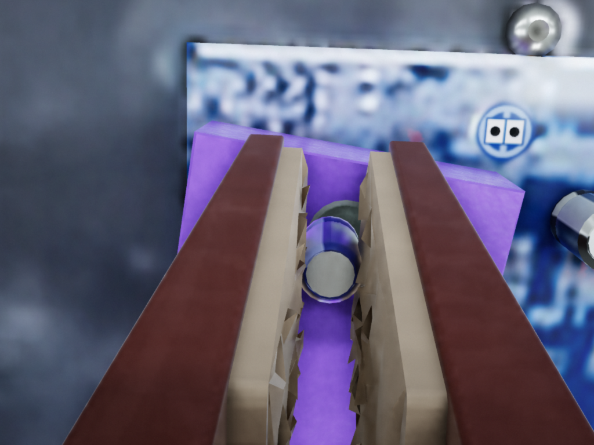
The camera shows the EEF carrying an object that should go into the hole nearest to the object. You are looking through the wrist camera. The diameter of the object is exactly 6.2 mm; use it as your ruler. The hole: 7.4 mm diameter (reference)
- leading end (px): x=330, y=242
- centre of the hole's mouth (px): x=345, y=237
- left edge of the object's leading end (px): x=301, y=245
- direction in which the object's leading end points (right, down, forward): [0.05, -0.25, 0.97]
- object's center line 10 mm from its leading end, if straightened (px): x=331, y=270
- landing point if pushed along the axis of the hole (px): x=329, y=239
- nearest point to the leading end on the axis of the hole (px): x=345, y=240
